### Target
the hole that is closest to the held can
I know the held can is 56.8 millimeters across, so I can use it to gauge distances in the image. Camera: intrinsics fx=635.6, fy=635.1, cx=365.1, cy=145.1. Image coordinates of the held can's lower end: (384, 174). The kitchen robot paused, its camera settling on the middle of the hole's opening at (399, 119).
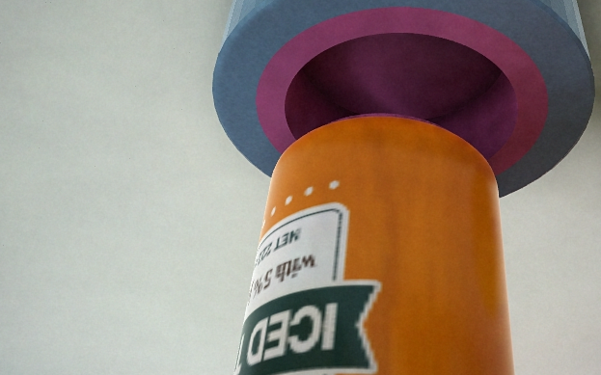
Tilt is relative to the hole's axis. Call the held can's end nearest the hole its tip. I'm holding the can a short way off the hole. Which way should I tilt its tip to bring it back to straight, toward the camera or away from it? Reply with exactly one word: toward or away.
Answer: toward
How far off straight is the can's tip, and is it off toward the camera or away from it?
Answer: 2°, away from the camera
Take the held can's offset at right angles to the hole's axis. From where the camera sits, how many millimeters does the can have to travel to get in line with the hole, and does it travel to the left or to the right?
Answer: 3.5 mm, to the right
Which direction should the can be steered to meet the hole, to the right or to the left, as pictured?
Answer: It should be steered to the right.
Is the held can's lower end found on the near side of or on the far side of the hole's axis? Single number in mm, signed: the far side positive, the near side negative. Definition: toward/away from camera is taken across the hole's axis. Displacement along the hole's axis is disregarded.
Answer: 7.8
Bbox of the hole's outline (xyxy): [284, 33, 517, 183]
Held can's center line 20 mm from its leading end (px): (381, 241)
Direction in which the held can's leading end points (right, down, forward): [0.06, -0.77, 0.64]
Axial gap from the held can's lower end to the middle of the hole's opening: 12.5 mm
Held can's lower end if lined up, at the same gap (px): (399, 157)
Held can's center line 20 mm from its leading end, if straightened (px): (381, 243)
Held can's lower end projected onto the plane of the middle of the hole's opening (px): (386, 137)
